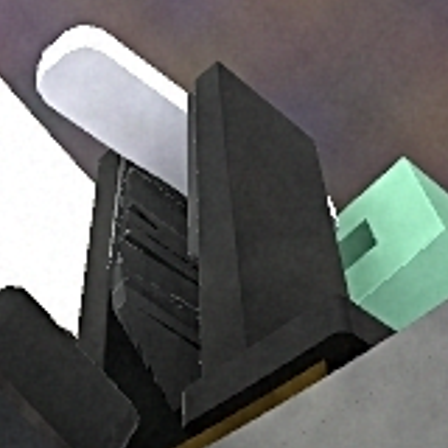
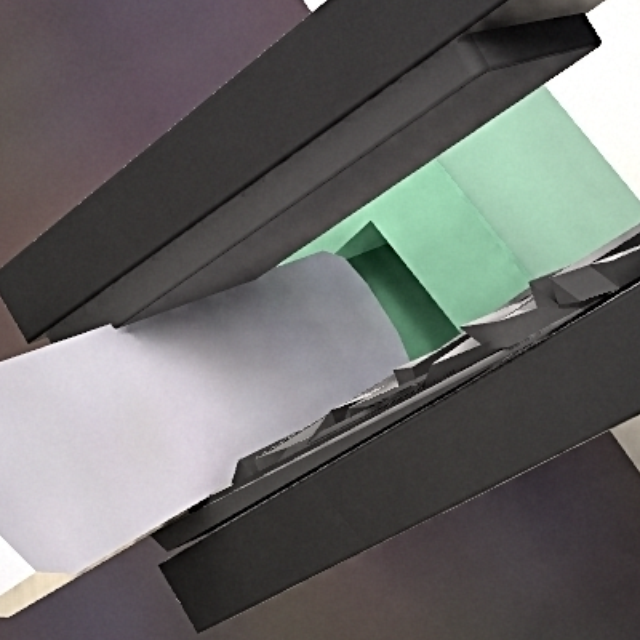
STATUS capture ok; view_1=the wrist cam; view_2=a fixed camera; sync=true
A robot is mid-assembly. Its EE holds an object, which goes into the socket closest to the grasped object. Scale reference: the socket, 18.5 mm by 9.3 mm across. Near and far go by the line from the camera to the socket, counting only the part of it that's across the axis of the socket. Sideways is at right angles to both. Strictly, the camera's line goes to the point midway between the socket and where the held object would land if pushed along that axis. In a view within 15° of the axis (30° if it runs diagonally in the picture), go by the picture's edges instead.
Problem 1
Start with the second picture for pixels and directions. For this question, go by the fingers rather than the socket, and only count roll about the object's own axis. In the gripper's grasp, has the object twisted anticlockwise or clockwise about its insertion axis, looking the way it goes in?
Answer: Anticlockwise
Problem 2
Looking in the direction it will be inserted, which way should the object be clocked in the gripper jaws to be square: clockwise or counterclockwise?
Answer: Clockwise
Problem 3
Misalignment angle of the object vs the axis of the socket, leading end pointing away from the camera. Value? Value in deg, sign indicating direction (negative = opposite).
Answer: 3
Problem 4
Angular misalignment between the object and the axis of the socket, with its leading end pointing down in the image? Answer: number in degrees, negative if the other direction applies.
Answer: 0
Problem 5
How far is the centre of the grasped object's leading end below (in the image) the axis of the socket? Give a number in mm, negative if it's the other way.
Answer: 0
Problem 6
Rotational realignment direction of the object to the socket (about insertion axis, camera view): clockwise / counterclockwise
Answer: counterclockwise
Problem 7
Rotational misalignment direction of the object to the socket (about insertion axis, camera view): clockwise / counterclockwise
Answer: clockwise
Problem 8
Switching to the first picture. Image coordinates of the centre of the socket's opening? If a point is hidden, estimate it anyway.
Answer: (341, 256)
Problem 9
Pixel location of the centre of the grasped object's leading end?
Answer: (318, 237)
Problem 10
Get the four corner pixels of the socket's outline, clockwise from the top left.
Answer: (306, 269), (365, 218), (377, 243), (316, 295)
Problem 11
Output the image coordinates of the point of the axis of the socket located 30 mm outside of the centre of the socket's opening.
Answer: (249, 191)
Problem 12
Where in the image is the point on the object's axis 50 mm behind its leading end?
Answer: (152, 123)
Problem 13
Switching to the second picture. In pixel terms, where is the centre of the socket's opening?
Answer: (393, 310)
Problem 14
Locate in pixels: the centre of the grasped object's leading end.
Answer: (357, 323)
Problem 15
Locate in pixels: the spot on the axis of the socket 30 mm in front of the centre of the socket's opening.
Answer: (269, 370)
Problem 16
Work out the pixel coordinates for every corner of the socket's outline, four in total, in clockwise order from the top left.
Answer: (315, 271), (370, 220), (475, 351), (416, 400)
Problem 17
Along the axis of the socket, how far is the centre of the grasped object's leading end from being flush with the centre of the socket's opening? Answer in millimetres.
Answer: 8 mm
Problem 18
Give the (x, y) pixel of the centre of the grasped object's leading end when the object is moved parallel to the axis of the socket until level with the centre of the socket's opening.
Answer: (389, 309)
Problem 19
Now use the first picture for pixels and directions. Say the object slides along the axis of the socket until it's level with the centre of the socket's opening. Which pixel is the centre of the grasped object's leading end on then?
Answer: (342, 254)
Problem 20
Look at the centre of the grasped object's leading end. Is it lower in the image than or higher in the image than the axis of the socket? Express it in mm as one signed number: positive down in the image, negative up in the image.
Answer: -1
